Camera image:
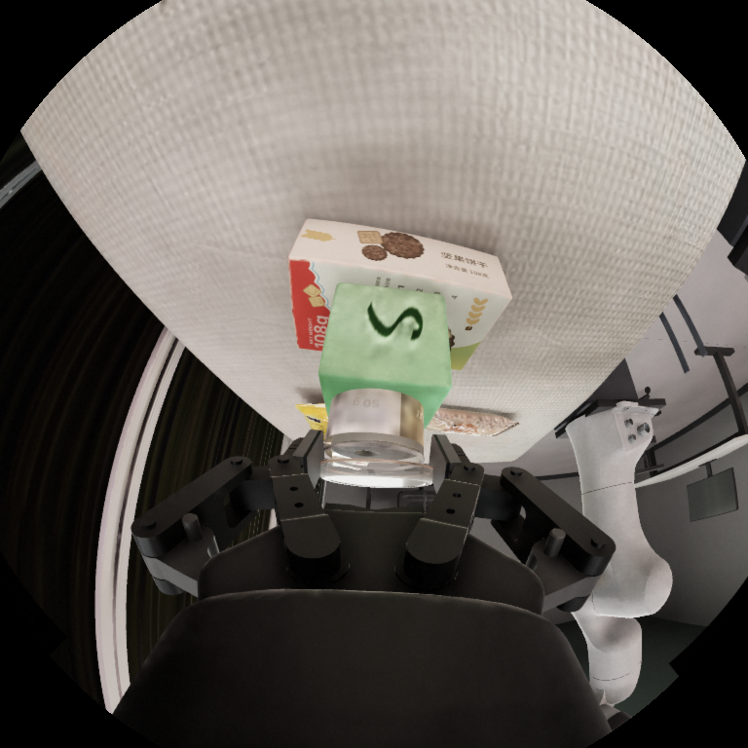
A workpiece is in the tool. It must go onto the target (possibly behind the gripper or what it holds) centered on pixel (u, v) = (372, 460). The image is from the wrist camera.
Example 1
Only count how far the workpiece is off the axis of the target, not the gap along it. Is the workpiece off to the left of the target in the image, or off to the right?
It's off to the right.

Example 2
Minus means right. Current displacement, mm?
-2.7 mm

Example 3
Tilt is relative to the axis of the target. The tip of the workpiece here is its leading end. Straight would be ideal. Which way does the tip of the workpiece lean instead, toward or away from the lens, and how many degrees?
Toward the lens, 3°

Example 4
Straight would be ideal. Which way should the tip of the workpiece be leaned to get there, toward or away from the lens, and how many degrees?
Away from the lens, 3°

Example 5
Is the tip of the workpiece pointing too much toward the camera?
Yes
